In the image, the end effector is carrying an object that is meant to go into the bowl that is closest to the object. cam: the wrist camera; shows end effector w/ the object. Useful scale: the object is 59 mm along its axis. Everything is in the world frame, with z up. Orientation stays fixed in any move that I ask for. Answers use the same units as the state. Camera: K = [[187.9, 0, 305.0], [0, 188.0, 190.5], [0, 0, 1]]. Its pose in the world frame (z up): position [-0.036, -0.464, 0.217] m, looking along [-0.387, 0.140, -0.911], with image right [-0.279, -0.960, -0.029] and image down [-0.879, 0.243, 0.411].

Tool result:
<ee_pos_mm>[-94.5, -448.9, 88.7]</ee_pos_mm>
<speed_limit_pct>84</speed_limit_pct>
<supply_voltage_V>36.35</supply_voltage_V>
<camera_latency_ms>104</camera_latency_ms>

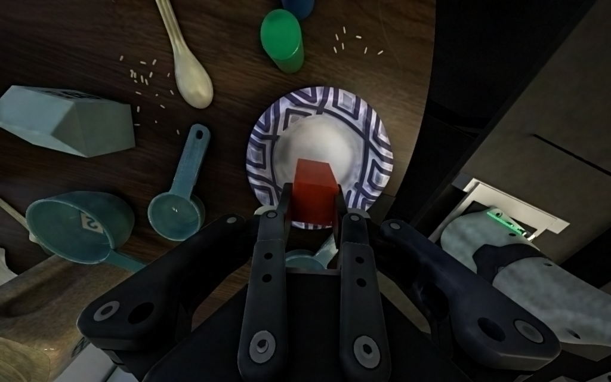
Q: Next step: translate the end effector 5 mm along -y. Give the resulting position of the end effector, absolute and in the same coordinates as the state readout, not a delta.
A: [-94.5, -453.9, 88.7]
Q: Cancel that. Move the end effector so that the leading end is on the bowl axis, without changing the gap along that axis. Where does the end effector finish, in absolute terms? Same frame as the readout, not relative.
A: [-96.5, -455.7, 88.7]
